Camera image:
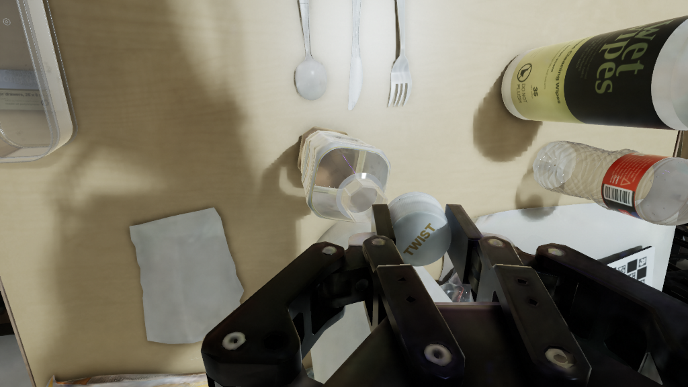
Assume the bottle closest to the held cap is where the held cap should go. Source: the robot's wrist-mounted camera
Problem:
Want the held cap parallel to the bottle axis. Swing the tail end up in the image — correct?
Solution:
yes

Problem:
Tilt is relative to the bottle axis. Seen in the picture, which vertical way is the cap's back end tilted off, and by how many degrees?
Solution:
Down, 6°

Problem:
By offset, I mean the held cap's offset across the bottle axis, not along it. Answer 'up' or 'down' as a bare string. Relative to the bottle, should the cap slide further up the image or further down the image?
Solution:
down

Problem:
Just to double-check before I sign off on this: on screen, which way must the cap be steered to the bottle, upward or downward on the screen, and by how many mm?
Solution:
Downward, 2 mm

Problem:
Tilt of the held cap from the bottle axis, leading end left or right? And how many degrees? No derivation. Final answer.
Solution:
right, 11°

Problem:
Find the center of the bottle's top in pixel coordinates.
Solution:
[367, 205]

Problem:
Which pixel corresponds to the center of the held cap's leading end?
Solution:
[412, 219]

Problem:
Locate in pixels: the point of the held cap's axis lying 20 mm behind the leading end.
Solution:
[419, 238]

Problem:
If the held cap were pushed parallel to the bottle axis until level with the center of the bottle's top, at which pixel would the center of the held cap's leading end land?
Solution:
[392, 201]

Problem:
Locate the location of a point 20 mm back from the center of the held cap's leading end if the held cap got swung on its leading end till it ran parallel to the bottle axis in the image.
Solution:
[428, 234]

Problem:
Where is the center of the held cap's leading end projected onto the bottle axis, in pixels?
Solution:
[383, 224]

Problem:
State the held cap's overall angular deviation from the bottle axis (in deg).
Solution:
13°
